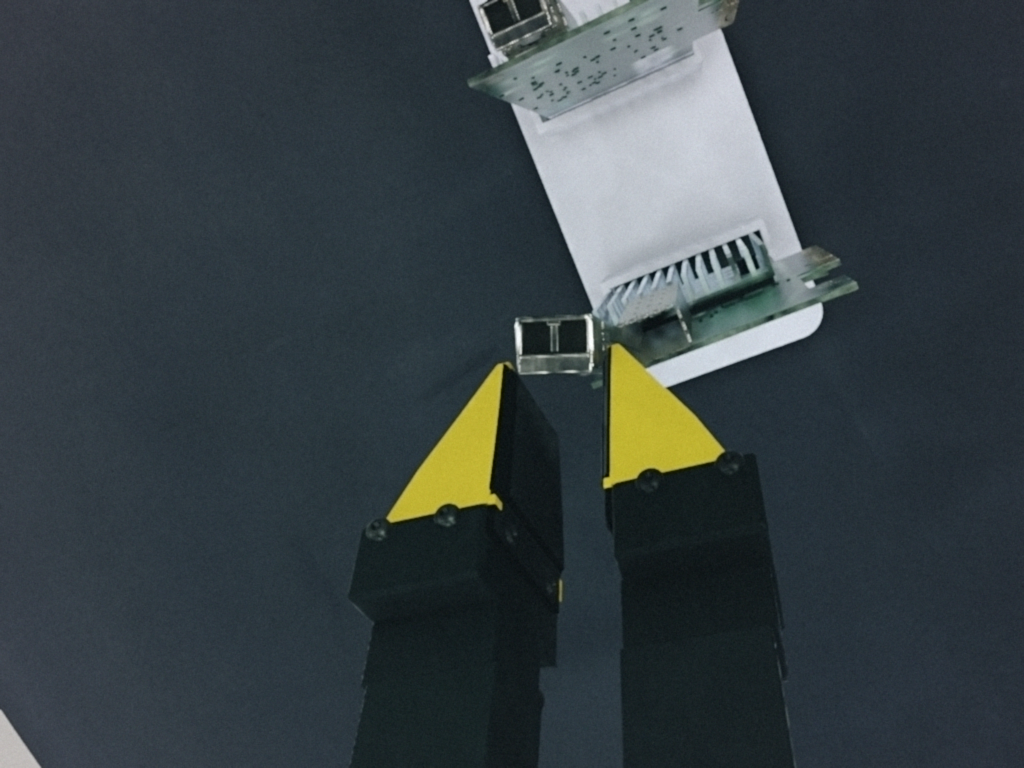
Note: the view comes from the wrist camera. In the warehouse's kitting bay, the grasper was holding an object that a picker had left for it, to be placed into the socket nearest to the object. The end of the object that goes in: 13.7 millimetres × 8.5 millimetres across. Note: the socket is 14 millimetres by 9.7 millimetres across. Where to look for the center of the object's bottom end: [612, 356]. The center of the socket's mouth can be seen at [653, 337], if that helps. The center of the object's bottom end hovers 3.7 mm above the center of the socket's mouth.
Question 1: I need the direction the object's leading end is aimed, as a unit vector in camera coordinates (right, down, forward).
[0.28, 0.02, 0.96]
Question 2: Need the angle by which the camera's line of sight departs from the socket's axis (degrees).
10
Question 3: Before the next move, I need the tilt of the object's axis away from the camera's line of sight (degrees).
11
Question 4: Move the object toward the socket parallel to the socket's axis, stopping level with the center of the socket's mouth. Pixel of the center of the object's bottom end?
[613, 354]
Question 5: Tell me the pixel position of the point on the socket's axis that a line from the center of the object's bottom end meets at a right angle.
[652, 339]
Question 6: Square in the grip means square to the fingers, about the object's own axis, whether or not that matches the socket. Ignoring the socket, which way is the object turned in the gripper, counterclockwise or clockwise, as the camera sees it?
It's turned clockwise in the gripper.
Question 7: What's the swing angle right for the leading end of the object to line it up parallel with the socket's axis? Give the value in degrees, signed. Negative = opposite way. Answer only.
-6
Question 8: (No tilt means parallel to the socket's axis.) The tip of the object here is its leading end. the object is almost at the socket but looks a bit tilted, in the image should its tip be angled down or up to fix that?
its tip should be angled up.
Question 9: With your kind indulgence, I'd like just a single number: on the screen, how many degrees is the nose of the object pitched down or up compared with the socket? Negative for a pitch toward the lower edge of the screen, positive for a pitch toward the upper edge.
-13°
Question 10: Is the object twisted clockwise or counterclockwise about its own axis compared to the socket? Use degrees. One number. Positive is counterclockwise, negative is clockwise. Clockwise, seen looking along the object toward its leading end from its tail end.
-19
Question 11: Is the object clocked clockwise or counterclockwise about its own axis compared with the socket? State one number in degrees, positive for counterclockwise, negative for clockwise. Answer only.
-19
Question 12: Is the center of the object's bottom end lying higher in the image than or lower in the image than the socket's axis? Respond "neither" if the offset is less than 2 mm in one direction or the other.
Lower
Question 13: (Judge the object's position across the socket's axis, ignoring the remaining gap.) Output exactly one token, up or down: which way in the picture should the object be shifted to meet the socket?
up
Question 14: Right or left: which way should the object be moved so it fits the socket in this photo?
right
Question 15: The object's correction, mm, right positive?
9 mm
